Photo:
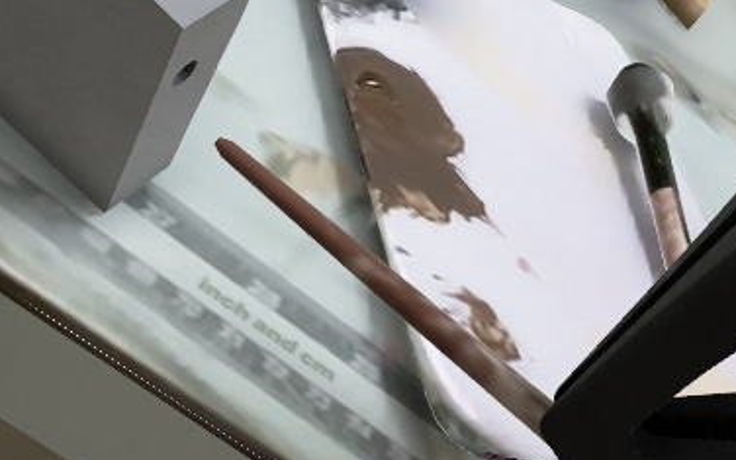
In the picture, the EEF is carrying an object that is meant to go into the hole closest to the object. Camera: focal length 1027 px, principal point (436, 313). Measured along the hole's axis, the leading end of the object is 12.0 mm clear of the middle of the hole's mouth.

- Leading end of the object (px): (217, 141)
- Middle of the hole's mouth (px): (184, 73)
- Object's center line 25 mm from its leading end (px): (337, 242)
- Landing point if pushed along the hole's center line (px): (161, 88)
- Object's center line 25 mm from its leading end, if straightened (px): (331, 249)
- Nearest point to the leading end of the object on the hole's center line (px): (238, 125)
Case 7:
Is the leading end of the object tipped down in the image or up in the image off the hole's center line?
Down
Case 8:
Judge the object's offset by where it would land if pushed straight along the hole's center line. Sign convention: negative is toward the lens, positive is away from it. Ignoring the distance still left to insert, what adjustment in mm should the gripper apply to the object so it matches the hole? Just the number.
4
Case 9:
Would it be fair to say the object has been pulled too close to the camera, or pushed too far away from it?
pulled
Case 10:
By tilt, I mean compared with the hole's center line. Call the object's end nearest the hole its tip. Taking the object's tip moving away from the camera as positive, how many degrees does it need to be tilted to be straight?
-2°
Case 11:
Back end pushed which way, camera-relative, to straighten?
Away from the camera.
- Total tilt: 4 degrees
